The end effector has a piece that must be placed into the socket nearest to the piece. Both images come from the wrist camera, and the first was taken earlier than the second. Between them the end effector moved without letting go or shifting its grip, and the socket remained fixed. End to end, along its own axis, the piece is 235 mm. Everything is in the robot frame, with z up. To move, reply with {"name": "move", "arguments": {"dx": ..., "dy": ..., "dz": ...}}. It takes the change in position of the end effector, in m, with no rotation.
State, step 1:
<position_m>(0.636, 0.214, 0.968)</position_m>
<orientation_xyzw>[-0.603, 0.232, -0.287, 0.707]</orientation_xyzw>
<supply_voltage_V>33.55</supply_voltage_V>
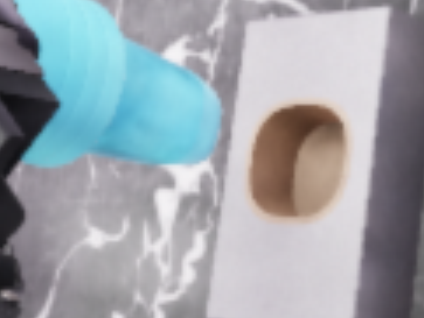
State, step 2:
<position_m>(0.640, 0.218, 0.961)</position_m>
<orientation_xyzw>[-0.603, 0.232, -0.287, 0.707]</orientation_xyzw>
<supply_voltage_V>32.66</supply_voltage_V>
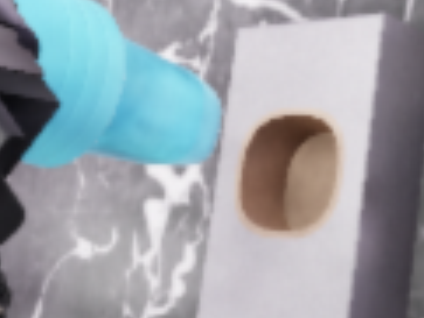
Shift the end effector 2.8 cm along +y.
{"name": "move", "arguments": {"dx": 0.000, "dy": 0.028, "dz": 0.000}}
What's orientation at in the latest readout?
[-0.603, 0.232, -0.287, 0.707]
